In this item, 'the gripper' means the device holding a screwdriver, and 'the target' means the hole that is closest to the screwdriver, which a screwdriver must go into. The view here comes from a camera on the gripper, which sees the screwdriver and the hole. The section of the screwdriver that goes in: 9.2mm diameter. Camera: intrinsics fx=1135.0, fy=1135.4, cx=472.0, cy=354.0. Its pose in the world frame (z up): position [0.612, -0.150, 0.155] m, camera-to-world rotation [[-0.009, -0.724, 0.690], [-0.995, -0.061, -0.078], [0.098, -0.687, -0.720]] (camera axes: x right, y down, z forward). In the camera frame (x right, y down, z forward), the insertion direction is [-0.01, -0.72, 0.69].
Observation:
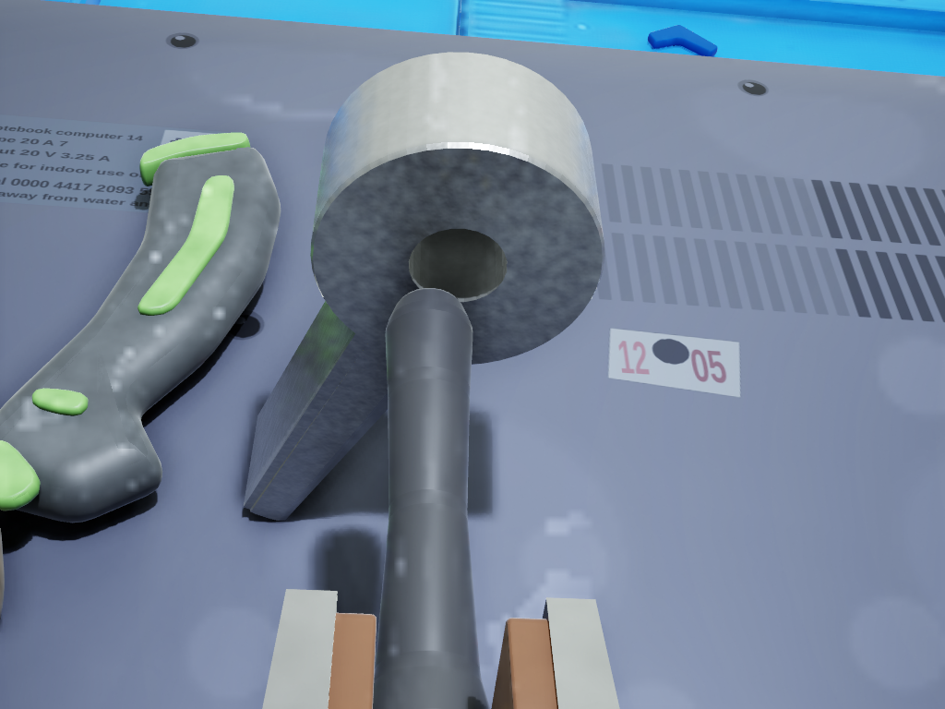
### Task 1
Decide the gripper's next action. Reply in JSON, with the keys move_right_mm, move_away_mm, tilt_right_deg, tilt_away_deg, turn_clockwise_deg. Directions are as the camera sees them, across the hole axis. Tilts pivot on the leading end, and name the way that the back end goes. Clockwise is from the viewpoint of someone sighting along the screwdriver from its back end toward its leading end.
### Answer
{"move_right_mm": 3.0, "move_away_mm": -2.9, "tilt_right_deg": -1, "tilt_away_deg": -6, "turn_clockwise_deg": 0}

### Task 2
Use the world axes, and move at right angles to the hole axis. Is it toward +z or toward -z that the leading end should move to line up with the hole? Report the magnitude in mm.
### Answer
+z, 3.1 mm

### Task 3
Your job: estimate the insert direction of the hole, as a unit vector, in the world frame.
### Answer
[1.00, 0.00, 0.00]

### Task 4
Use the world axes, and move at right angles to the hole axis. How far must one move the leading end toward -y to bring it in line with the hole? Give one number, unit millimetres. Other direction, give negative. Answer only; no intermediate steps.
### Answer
2.8

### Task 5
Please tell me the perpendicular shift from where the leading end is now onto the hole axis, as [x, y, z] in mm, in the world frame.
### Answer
[0.0, -2.8, 3.1]

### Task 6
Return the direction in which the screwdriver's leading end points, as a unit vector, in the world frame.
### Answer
[0.99, 0.02, 0.10]
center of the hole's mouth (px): (457, 266)
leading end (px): (429, 301)
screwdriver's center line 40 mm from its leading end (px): (426, 651)
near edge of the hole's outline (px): (458, 228)
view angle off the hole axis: 41.9°
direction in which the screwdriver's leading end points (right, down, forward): [-0.02, -0.79, 0.61]
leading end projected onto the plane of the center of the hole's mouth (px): (429, 285)
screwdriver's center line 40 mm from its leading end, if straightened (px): (421, 629)
